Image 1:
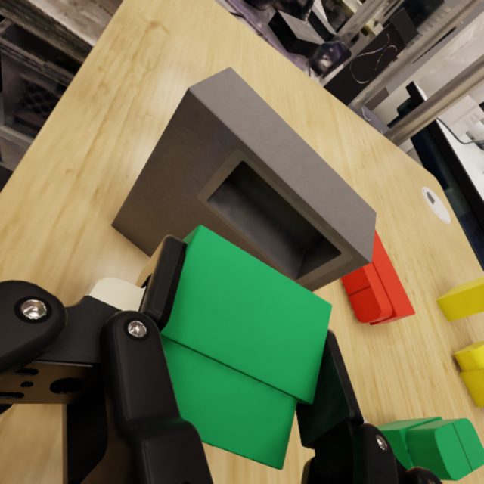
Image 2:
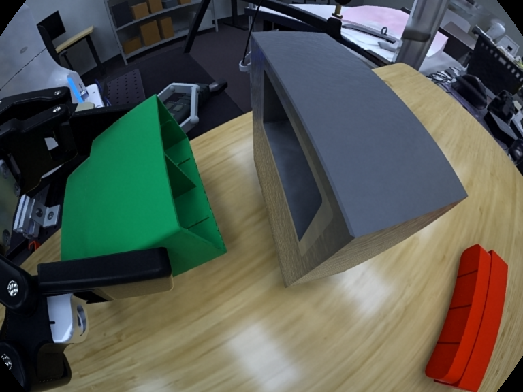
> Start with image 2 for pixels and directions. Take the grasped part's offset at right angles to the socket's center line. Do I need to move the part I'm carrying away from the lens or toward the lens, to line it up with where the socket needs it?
I need to move it away from the lens.
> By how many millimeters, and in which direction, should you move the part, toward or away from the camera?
2.0 mm away from the camera
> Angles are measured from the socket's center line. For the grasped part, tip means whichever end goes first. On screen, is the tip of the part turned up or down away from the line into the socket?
up
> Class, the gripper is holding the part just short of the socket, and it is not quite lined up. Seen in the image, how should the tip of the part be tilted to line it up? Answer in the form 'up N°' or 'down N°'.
down 18°
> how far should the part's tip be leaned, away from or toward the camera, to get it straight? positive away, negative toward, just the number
+2°
